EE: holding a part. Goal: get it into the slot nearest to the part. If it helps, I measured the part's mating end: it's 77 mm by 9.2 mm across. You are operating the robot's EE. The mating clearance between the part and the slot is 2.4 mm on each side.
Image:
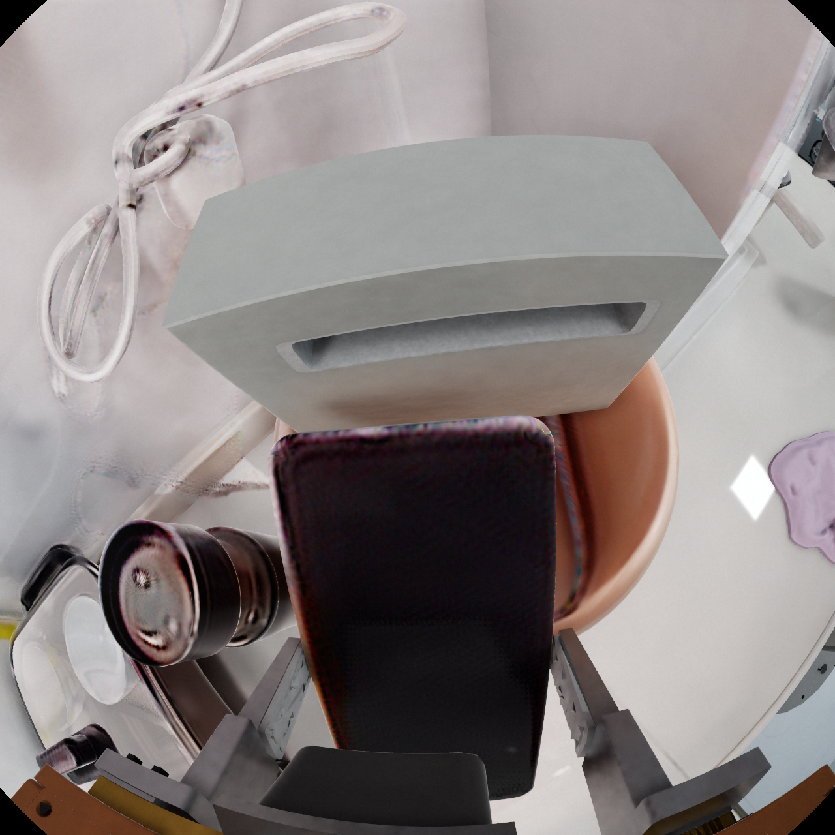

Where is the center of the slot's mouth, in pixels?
(475,332)

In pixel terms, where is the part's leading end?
(403,423)

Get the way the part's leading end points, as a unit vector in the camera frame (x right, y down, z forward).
[-0.09, -0.99, -0.05]

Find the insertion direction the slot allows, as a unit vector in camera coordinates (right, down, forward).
[-0.08, -0.94, 0.34]

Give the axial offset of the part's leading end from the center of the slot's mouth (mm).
12.3

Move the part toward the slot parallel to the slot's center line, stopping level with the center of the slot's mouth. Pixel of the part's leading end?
(400,380)

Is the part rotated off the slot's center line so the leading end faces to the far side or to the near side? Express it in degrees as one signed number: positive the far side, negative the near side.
-23

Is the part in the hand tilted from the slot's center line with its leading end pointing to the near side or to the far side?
Near side

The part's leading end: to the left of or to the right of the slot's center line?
Left

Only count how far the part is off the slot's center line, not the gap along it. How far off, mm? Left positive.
19.5 mm

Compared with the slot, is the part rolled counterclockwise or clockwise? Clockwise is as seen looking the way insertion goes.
Clockwise

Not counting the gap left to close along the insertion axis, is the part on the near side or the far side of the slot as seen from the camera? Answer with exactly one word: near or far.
far

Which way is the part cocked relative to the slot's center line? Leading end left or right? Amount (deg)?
1° right

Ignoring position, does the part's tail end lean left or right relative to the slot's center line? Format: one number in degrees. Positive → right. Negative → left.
-1
